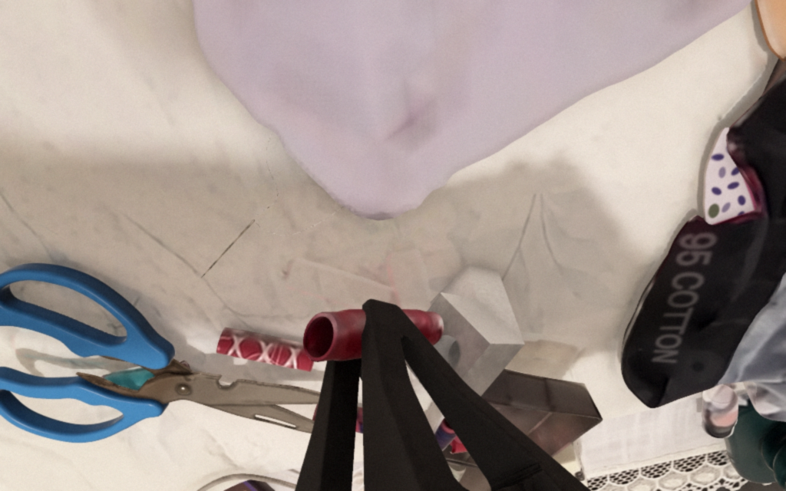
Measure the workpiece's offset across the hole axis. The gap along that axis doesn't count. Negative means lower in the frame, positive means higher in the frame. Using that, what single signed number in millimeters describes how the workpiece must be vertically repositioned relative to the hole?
-9.9 mm
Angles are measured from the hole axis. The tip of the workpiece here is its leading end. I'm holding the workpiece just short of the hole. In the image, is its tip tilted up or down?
Up
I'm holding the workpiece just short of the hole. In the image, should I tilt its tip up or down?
Down
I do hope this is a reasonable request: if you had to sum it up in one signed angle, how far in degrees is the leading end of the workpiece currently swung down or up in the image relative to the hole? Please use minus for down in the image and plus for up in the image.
+4.0°
